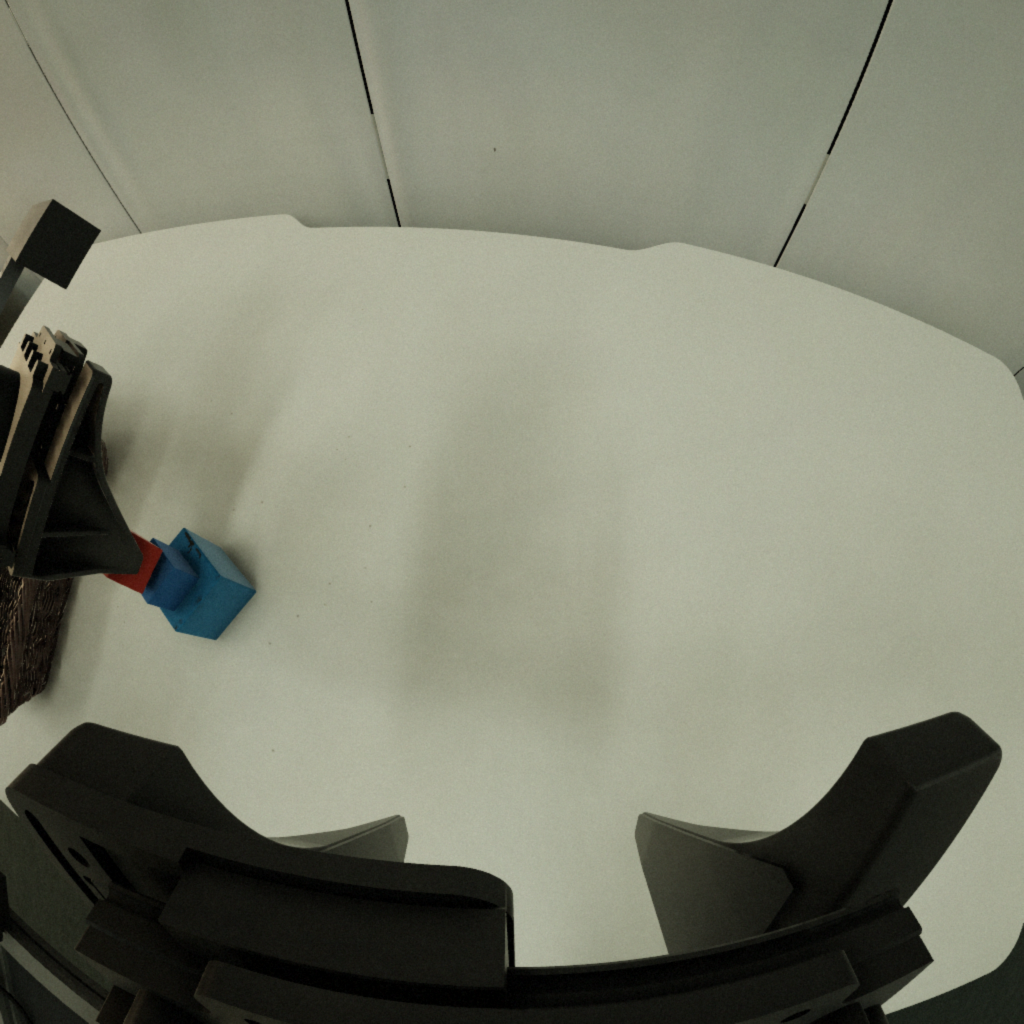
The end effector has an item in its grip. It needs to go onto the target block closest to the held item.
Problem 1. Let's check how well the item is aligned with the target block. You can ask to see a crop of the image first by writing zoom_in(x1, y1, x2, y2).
zoom_in(80, 490, 220, 630)
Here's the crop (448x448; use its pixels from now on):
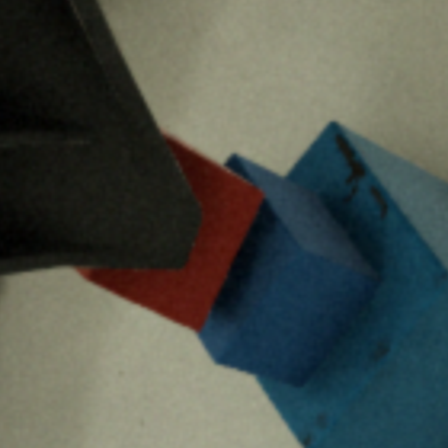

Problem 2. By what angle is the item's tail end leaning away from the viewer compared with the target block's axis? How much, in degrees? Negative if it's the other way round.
9

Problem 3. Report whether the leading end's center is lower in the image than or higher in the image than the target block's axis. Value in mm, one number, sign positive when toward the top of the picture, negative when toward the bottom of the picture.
1

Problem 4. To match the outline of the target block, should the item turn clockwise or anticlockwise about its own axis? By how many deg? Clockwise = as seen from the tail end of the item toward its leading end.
Clockwise, 18°

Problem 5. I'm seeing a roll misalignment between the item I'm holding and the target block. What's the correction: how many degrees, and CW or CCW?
18° CW

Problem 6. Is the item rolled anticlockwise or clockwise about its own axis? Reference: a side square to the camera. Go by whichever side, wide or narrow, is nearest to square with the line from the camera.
Clockwise

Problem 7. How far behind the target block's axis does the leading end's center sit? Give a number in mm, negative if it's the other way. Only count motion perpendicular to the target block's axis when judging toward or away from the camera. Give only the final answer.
3

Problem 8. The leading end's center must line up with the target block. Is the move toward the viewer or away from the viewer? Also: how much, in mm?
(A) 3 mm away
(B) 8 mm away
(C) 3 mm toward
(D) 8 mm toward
C
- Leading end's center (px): (197, 238)
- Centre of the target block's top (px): (221, 255)
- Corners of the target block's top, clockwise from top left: (232, 149), (301, 249), (213, 365), (147, 261)
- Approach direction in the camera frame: [0.02, 0.34, 0.94]
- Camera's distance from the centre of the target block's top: 33.0 cm
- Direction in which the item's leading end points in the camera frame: [0.16, 0.42, 0.89]
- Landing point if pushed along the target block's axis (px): (213, 245)
